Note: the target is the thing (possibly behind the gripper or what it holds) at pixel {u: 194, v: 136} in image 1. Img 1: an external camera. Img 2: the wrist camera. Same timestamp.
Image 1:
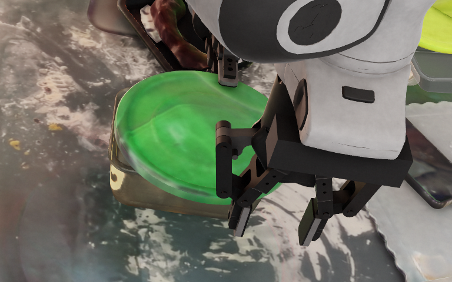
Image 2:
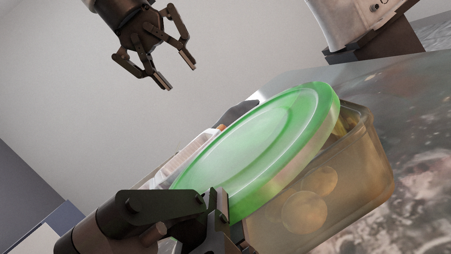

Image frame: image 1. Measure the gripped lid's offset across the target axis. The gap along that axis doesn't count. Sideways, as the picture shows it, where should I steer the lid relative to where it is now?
Further left
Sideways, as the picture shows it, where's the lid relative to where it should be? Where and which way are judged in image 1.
Too far right
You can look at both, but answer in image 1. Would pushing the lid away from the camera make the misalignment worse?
No
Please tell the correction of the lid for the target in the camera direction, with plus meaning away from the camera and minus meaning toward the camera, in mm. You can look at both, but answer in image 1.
+6.3 mm
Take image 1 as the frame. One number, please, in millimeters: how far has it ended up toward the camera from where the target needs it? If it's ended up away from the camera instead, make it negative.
+6.3 mm
